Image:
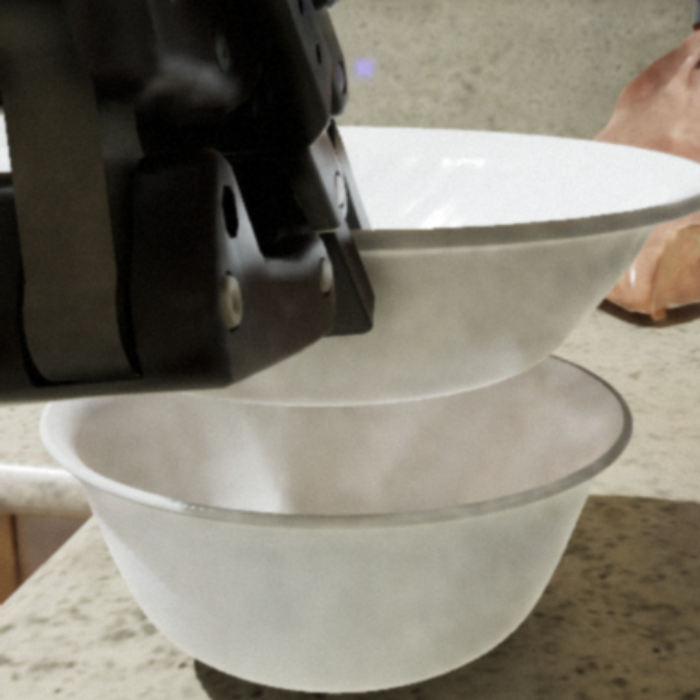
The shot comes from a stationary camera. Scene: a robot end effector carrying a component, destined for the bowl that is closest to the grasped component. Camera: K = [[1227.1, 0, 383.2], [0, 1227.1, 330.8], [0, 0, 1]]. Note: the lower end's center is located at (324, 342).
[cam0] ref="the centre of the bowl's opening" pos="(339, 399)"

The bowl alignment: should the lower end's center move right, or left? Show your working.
Lower end at (324, 342), bowl at (339, 399)
Gap along the axis ≈ 17.4 mm
Pushed straight in, it lands at (324, 409)
Its miss has a component of 14.4 px left
Scale that way ≈ 3.95 px/mm
Offset = 14.4 / 3.95 = 3.6 mm
Final answer: right
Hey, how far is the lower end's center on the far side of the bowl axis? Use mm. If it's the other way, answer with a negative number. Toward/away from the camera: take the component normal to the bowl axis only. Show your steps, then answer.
Lower end at (324, 342), bowl at (339, 399)
Gap along the axis ≈ 17.4 mm
Pushed straight in, it lands at (324, 409)
Its miss has a component of 10.1 px to the near side
Scale that way ≈ 1.28 px/mm
Offset = 10.1 / 1.28 = 7.9 mm
Final answer: -7.9
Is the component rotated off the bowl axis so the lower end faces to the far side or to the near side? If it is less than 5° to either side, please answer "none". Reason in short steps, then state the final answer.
If it were straight, the component would be seen about 74° from end-on
It's seen about 75° from end-on
Its rear end leans 75 - 74 = 1° to the far side, so its lower end points to the near side
Final answer: none
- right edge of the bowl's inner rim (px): (615, 397)
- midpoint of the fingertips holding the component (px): (317, 291)
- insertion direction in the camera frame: [-0.01, 0.96, 0.27]
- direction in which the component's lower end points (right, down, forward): [-0.01, 0.97, 0.26]
